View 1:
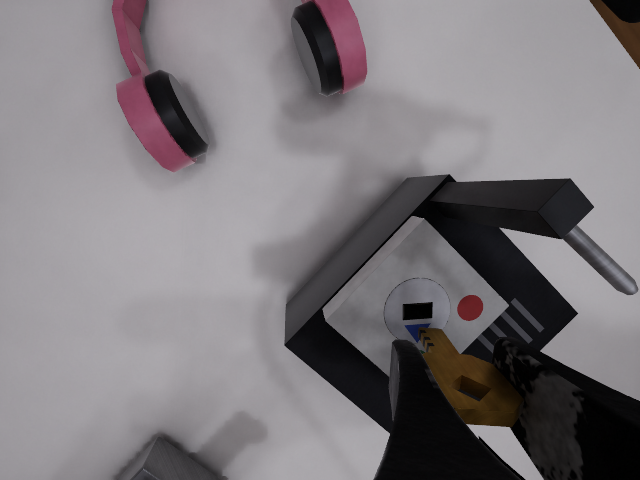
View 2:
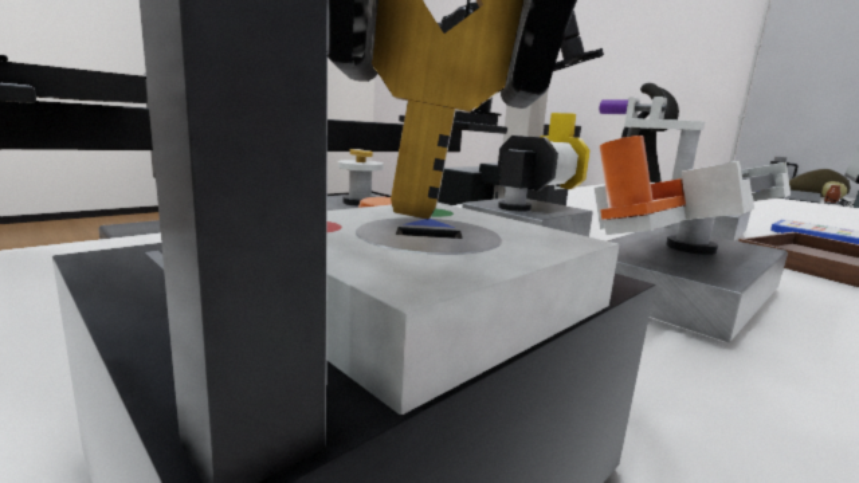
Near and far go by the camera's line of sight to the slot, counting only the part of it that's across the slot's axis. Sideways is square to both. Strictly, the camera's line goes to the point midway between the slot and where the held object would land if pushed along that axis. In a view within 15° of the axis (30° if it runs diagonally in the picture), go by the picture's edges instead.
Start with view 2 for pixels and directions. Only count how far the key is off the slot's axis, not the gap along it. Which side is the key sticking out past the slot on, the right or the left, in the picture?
left

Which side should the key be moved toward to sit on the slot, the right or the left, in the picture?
right

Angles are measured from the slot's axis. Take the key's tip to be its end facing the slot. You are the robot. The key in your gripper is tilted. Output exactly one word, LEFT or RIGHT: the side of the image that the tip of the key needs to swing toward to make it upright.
RIGHT

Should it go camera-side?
Yes.
